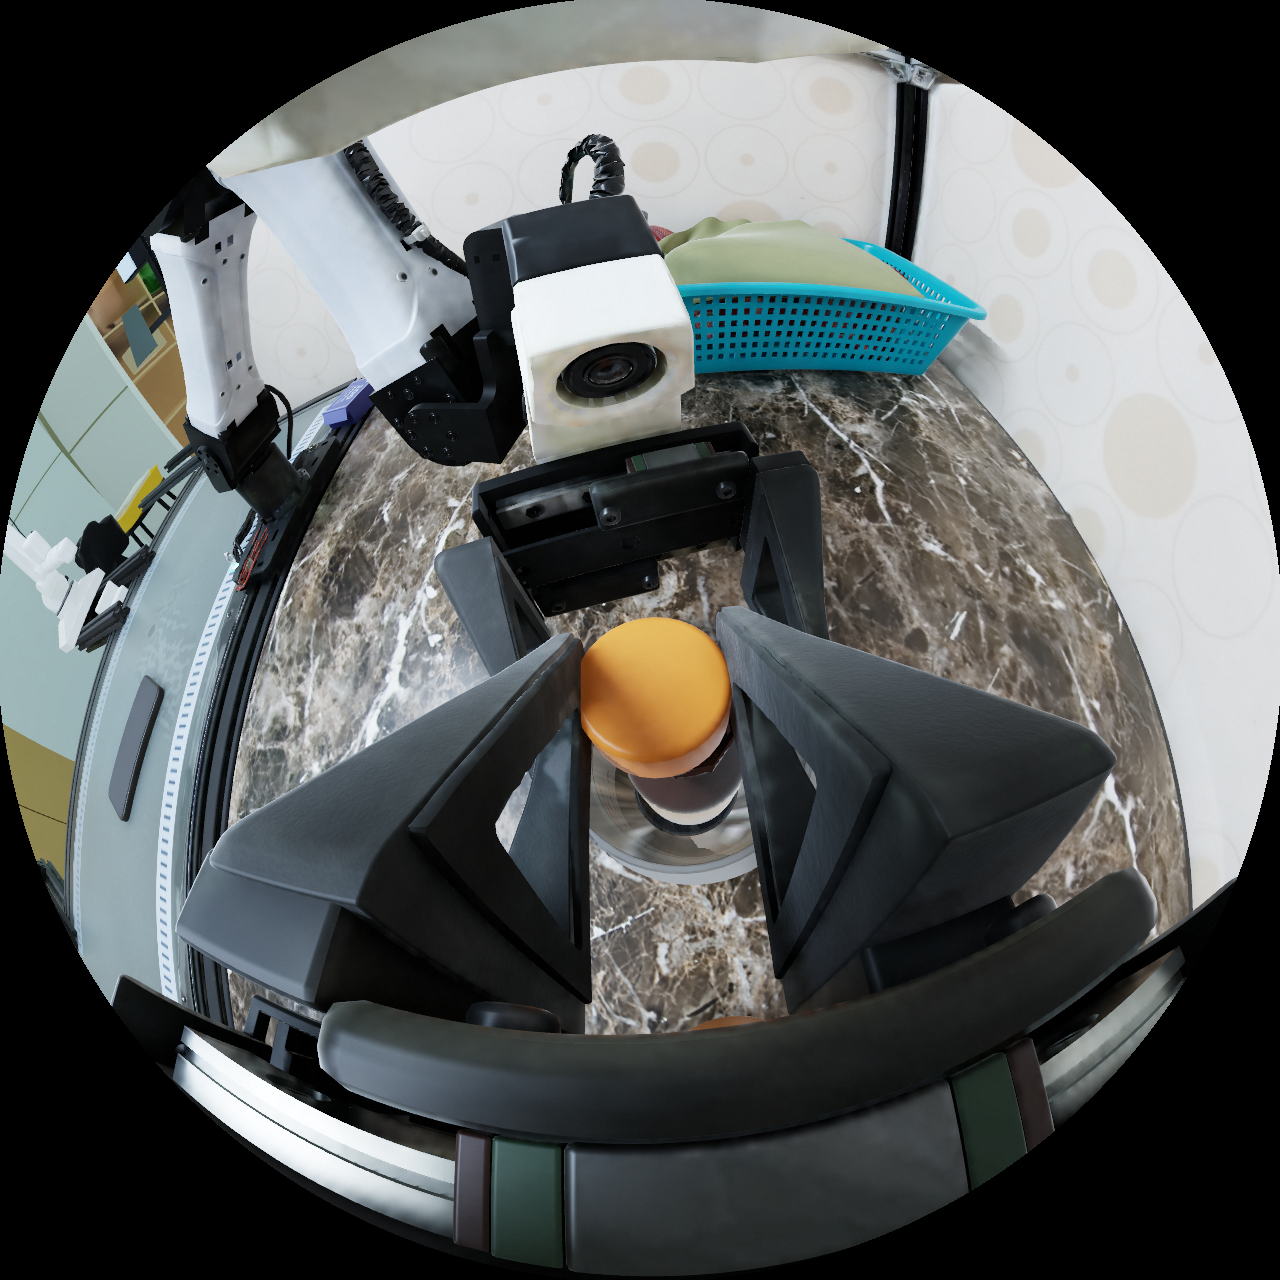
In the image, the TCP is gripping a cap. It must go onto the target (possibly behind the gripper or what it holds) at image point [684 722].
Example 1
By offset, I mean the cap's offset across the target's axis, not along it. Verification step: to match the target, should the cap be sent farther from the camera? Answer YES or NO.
YES

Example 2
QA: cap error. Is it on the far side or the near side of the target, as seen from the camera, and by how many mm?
Near side, 0.7 mm

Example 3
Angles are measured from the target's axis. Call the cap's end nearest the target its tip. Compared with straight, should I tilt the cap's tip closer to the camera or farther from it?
Farther from the camera.

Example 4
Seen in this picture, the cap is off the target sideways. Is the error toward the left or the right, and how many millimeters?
Toward the left, 6.0 mm

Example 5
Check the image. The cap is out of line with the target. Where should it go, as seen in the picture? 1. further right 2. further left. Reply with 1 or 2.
1
